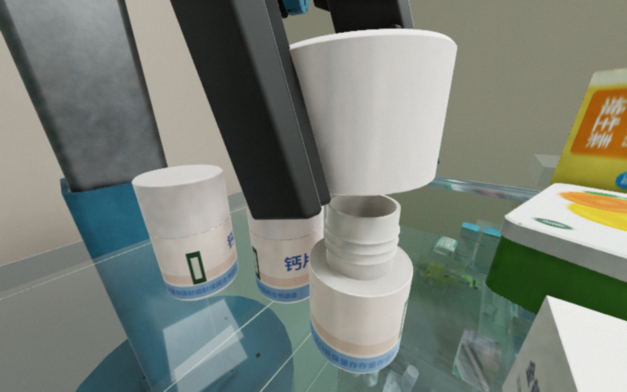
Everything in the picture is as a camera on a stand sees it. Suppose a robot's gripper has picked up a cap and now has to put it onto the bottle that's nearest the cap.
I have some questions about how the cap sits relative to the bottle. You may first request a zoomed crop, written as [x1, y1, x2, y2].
[170, 0, 550, 380]
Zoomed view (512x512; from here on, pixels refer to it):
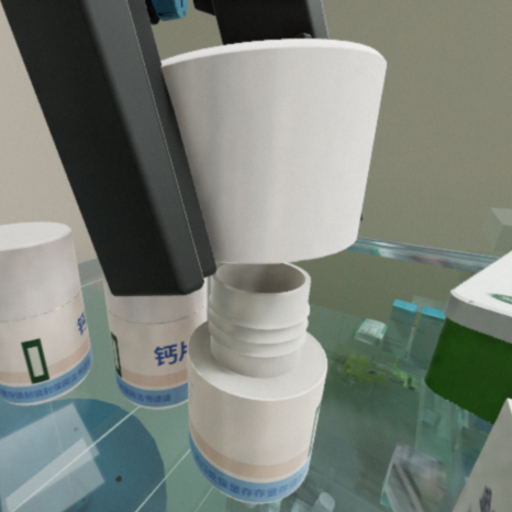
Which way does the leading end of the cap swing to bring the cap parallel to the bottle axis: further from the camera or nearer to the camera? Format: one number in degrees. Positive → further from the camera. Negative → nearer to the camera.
-1
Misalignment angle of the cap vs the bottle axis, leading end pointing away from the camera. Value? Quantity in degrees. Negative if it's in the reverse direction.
+1
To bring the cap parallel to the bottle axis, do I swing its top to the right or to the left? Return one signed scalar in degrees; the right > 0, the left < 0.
+1
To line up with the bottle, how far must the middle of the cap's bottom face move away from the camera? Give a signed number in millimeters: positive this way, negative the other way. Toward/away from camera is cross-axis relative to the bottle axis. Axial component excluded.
+14.9
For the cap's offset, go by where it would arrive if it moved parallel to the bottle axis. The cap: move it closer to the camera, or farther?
Farther
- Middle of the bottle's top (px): (259, 274)
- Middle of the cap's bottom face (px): (245, 228)
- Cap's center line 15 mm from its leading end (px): (248, 150)
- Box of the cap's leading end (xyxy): [147, 209, 356, 264]
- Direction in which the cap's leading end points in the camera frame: [0.04, 0.93, 0.37]
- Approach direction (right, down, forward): [0.01, 0.93, 0.36]
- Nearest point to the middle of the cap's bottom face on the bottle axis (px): (263, 214)
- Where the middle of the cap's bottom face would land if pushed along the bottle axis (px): (242, 298)
